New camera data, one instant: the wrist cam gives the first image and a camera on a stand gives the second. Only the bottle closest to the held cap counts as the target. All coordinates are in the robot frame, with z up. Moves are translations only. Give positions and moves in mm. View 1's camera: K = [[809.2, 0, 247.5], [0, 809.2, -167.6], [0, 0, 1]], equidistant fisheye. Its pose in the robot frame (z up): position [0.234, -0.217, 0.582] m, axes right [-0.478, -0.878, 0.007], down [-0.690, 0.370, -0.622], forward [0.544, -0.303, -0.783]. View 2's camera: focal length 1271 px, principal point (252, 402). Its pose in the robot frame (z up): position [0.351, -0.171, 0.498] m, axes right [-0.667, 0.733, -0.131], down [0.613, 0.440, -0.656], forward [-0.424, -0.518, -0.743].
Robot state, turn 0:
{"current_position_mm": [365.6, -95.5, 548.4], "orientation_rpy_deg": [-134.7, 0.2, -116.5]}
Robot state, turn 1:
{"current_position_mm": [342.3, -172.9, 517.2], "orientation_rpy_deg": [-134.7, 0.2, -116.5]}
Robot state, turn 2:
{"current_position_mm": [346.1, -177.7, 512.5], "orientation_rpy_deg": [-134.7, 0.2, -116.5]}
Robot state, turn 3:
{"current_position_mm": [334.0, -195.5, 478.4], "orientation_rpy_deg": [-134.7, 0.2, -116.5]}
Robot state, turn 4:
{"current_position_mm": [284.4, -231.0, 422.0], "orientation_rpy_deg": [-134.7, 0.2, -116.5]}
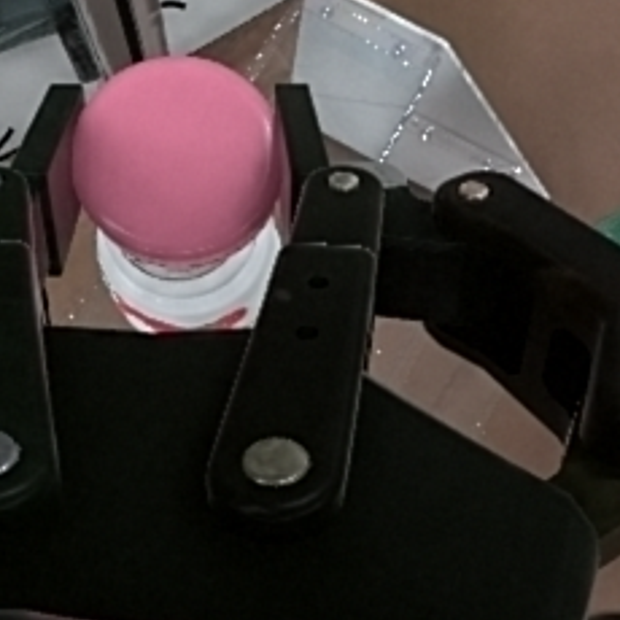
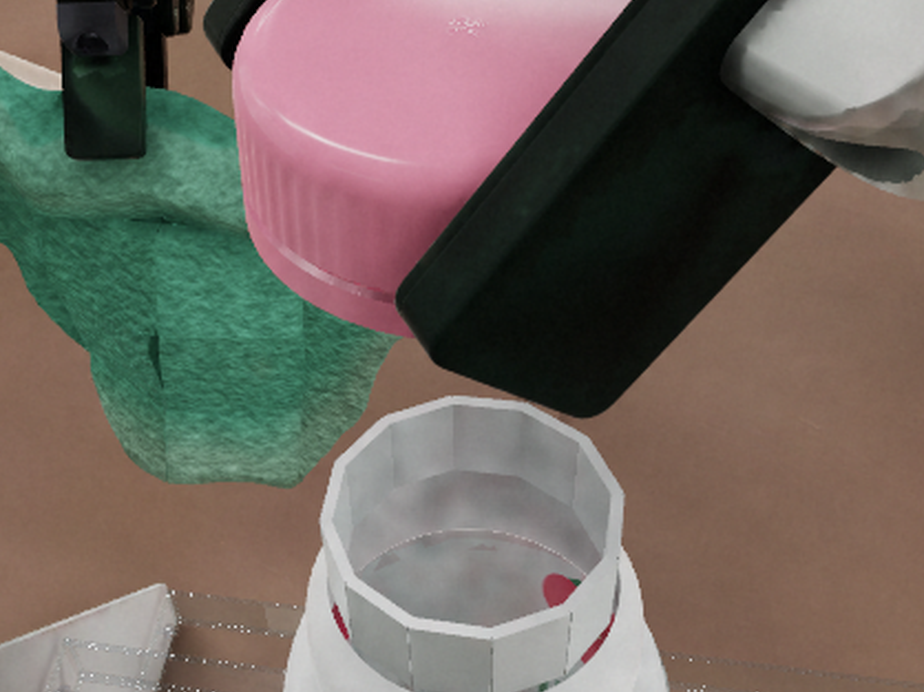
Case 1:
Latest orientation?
[-134.7, 0.2, -116.5]

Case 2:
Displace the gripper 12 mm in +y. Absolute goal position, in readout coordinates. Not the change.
[284.4, -219.0, 422.0]

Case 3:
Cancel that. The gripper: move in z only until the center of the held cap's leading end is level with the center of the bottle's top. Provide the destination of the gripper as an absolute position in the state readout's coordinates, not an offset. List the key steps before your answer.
Now at [284.4, -231.0, 422.0]
Move by [0.0, 0.0, -42.5]
x: 284.4 + 0.0 = 284.4
y: -231.0 + 0.0 = -231.0
z: 422.0 - 42.5 = 379.5
So: [284.4, -231.0, 379.5]

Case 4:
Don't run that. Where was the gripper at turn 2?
[346.1, -177.7, 512.5]

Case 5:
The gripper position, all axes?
[284.4, -231.0, 422.0]
